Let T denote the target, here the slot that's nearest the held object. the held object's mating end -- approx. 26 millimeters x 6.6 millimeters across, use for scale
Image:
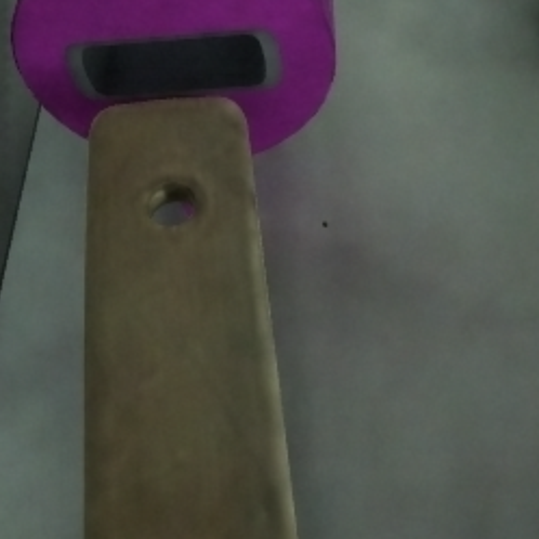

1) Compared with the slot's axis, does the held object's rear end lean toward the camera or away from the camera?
Away

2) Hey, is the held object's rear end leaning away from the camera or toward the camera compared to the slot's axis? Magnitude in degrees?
Away, 6 degrees

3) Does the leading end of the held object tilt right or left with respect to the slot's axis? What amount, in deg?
Left, 8 degrees

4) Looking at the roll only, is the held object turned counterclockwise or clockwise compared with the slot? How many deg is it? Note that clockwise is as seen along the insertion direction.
Clockwise, 7 degrees

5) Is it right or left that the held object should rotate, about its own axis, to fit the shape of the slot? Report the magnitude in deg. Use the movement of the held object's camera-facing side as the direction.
Left, 7 degrees

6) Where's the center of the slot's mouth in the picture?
(174, 66)

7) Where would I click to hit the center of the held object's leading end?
(167, 105)

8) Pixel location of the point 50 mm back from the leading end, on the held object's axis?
(183, 412)

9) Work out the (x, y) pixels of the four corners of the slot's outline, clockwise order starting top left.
(75, 47), (260, 33), (269, 84), (95, 96)

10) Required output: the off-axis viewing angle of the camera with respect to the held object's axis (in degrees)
55 degrees

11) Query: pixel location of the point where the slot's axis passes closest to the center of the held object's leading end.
(169, 105)

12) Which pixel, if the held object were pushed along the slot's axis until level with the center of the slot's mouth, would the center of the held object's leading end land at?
(172, 66)
